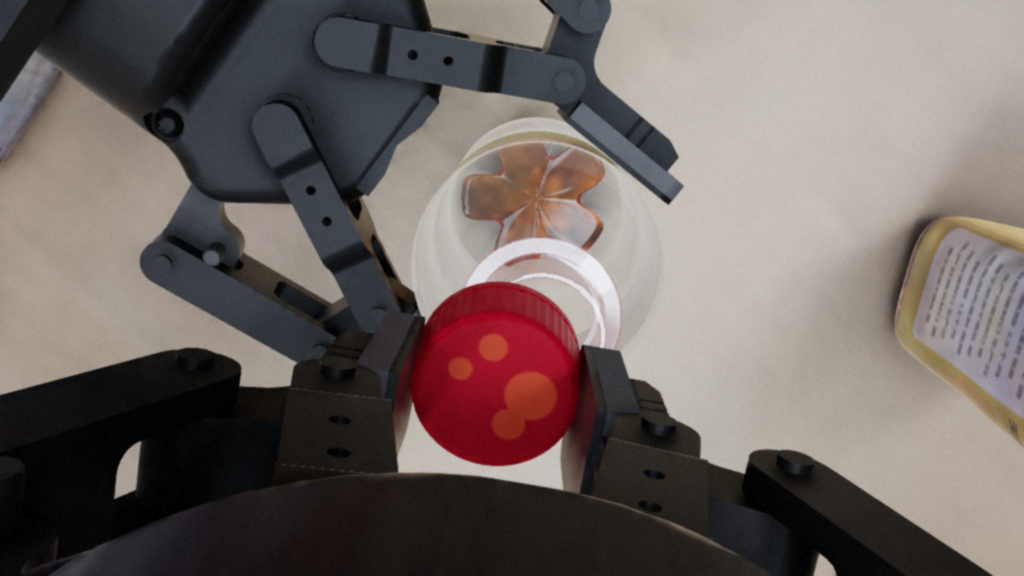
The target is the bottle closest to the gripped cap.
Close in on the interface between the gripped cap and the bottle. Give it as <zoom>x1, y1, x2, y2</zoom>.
<zoom>330, 130, 740, 540</zoom>
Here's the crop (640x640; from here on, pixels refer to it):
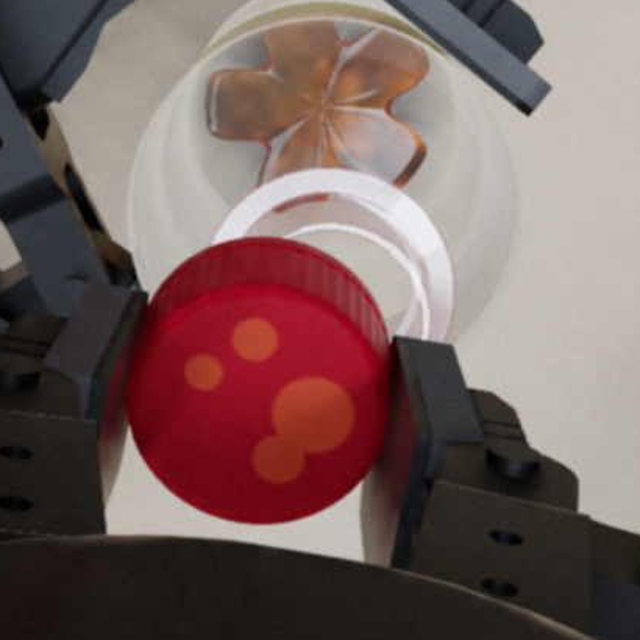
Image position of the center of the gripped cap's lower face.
[264, 355]
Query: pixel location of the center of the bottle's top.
[328, 322]
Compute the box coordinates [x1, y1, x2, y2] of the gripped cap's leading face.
[139, 235, 390, 469]
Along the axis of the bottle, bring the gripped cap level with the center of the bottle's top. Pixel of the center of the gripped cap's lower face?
[266, 343]
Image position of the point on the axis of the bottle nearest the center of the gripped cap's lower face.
[327, 333]
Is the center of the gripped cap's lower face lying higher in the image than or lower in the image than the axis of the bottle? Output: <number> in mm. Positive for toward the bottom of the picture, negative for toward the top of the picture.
2.6
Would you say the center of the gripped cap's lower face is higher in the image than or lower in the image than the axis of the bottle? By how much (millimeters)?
Lower, 2.6 mm
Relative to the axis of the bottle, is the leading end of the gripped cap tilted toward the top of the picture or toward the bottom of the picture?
Up
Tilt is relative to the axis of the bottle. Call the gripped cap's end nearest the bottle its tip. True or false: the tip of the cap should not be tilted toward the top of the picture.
True
